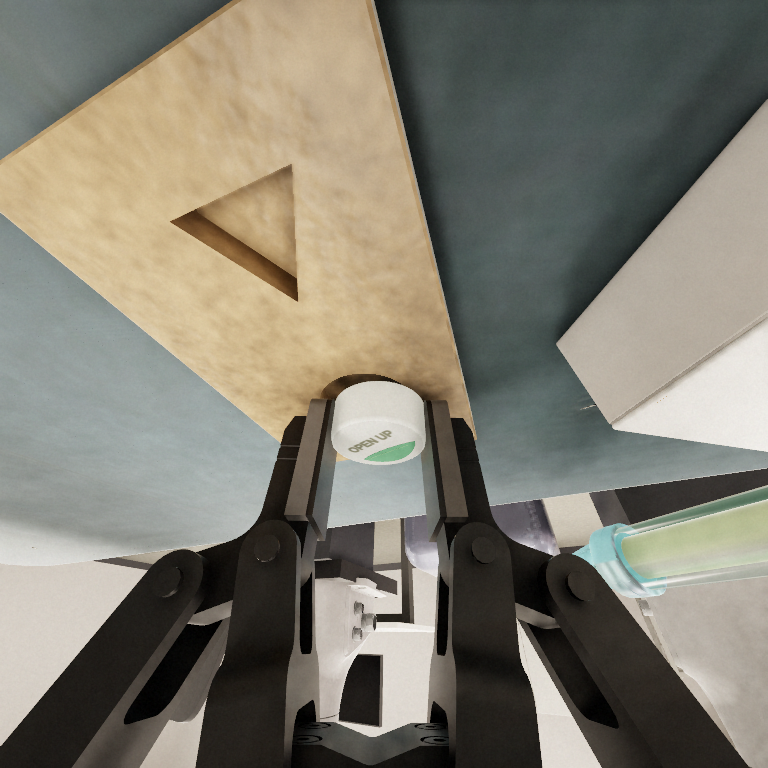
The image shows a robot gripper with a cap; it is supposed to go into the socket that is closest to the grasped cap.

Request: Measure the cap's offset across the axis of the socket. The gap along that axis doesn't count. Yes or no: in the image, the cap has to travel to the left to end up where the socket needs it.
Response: Yes

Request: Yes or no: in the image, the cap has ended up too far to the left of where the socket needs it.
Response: No

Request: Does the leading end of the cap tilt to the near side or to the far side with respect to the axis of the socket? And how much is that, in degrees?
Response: Near side, 1°

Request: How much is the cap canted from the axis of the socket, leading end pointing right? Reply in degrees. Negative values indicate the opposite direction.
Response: 0

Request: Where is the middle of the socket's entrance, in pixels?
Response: (367, 405)

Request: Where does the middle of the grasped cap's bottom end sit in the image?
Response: (379, 409)

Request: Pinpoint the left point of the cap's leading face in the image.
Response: (334, 407)

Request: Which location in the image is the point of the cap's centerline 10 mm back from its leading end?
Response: (378, 434)

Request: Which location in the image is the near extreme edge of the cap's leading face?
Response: (381, 380)

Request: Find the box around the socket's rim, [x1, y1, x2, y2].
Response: [319, 373, 414, 430]

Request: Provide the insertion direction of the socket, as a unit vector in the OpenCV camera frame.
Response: [0.02, -0.76, 0.65]

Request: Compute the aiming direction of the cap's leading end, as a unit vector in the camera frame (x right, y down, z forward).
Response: [0.02, -0.77, 0.64]

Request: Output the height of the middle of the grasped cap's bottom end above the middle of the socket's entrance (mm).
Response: 2 mm

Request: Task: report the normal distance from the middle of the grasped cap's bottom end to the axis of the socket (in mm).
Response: 4 mm
